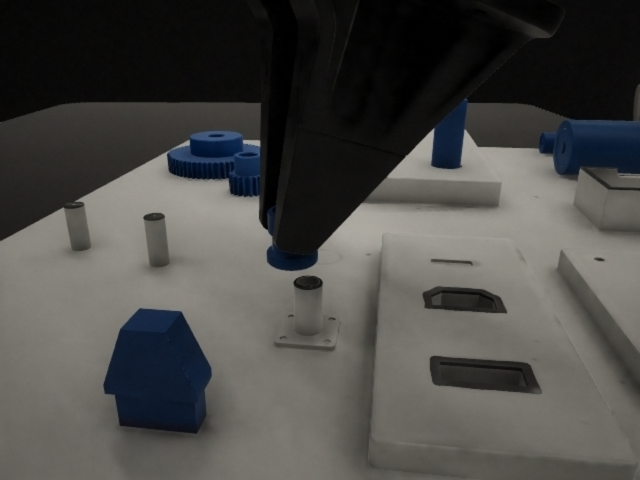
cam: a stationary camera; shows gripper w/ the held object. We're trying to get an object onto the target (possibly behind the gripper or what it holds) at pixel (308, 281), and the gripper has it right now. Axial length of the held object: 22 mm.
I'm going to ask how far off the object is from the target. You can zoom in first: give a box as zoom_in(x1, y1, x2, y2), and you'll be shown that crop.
zoom_in(240, 220, 350, 330)
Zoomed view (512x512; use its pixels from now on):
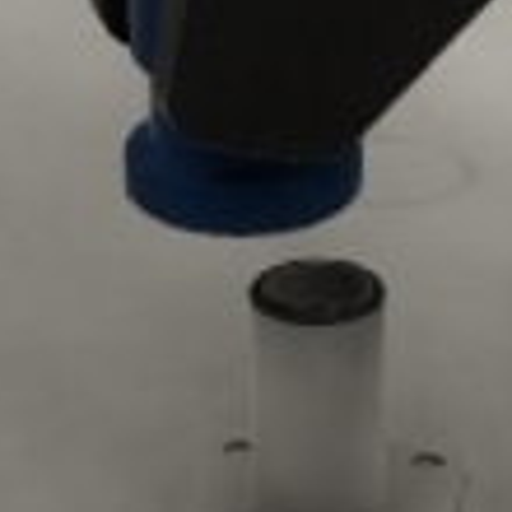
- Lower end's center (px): (244, 190)
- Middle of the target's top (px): (316, 286)
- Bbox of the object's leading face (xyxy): [125, 144, 362, 240]
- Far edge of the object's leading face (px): (245, 144)
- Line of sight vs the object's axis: 66°
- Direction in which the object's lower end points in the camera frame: [-0.01, 0.93, 0.37]
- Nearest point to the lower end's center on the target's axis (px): (316, 202)
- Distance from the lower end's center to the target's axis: 4.8 mm
